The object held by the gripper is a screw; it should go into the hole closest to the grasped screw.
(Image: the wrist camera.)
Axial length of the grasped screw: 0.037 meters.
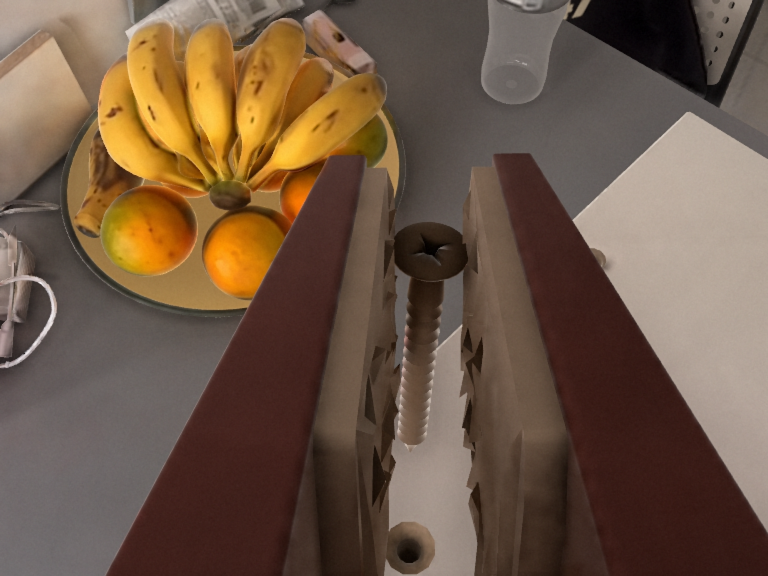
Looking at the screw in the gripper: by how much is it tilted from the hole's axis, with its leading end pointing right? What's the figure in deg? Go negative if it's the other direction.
-2

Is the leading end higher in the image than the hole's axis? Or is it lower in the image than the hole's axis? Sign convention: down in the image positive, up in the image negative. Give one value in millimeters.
-7

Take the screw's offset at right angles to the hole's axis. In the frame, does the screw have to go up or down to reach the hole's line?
It has to go down in the frame.

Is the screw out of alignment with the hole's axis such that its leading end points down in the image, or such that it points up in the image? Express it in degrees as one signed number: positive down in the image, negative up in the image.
12

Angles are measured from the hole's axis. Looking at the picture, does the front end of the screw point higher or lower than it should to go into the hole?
lower
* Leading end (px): [410, 452]
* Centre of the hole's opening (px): [409, 547]
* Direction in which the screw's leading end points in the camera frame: [-0.02, 0.67, 0.74]
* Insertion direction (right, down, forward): [0.00, 0.50, 0.86]

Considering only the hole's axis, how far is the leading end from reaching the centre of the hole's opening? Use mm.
Hard to tell from nearly end-on: about 13 to 26 mm. A look from the side would settle it.
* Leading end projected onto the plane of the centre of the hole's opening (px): [406, 498]
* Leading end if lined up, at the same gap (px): [414, 510]
